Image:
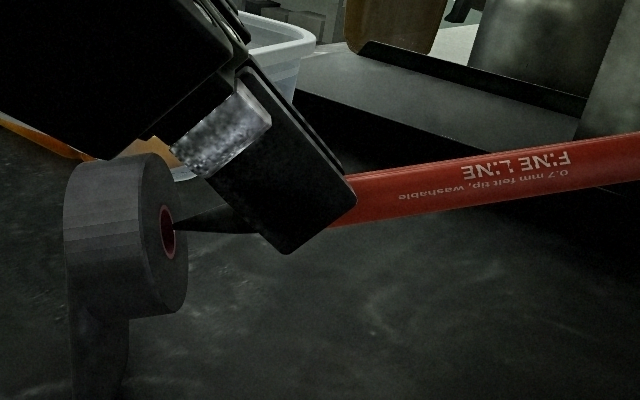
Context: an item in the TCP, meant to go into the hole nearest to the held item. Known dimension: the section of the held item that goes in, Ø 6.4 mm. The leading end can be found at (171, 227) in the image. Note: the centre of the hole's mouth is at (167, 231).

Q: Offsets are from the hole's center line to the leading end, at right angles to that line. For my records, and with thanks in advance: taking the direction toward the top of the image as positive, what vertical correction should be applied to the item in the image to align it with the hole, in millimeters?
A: -0.9 mm
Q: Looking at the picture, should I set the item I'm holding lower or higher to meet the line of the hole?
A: lower
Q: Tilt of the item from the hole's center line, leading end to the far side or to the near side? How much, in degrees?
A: 3 degrees to the near side
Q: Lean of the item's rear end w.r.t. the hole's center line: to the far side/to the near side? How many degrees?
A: 3 degrees to the far side
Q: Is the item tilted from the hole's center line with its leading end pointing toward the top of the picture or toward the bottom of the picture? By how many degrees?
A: 1 degree down
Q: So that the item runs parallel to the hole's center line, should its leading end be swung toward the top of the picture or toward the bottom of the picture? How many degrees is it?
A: 1 degree up
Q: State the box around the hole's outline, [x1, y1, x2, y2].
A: [160, 209, 174, 254]
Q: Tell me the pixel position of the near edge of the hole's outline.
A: (161, 232)
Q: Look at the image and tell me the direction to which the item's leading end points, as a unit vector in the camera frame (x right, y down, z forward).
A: [-0.99, 0.15, -0.07]
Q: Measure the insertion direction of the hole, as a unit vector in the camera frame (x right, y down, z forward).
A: [-0.99, 0.14, -0.02]
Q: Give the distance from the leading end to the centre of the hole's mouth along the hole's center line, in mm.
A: 2.0
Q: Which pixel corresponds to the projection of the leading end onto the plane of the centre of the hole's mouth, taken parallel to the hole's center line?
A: (163, 228)
